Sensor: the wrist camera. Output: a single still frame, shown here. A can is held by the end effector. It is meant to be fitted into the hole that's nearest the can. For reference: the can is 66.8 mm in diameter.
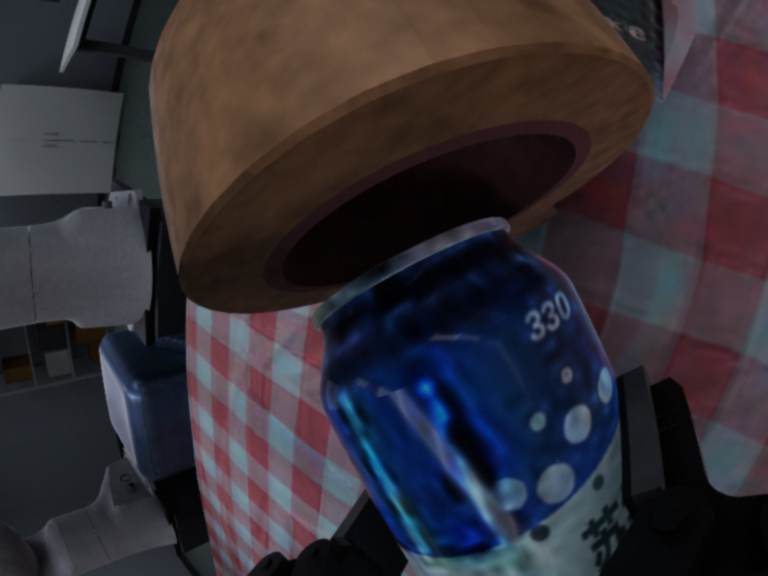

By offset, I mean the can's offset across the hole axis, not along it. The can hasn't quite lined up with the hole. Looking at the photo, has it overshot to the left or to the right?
It has overshot to the left.

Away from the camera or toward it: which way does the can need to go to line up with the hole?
toward

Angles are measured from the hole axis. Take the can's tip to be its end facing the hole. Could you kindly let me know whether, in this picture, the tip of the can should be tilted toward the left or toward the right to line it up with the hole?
The tip should be tilted toward the right.

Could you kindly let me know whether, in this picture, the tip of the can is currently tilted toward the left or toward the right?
The tip is tilted toward the left.
